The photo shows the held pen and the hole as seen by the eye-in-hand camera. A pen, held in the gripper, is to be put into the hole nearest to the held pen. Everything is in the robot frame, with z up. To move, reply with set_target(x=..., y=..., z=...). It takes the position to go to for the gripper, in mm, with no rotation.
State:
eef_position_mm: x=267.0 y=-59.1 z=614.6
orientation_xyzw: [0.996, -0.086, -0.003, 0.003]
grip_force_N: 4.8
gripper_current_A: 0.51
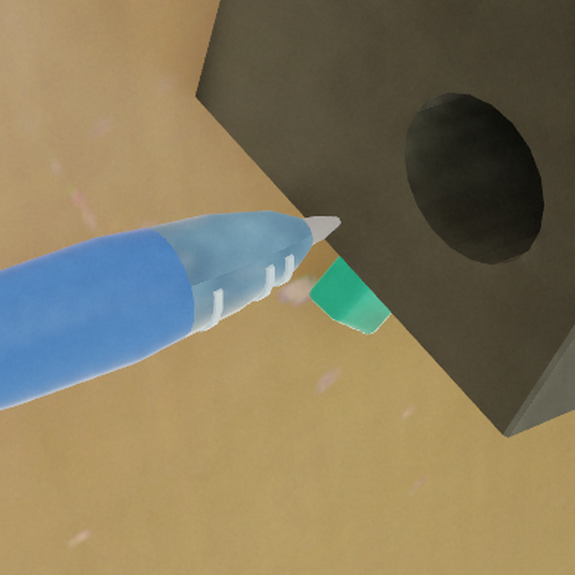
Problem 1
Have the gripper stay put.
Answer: set_target(x=267.0, y=-59.1, z=614.6)
